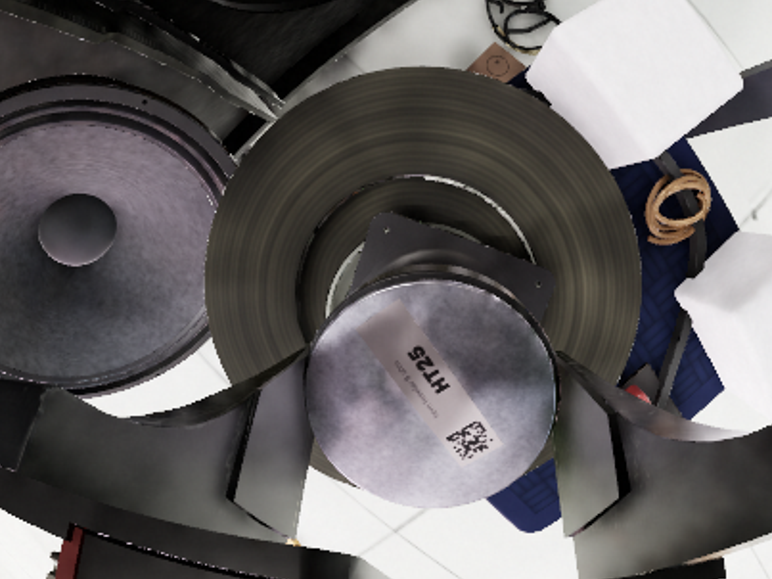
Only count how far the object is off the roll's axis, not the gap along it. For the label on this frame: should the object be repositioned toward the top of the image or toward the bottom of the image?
Top
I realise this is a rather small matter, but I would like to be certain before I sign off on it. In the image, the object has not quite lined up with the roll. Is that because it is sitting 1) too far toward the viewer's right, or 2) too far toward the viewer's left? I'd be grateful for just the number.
1
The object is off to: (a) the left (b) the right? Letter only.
b
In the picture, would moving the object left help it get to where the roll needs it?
Yes
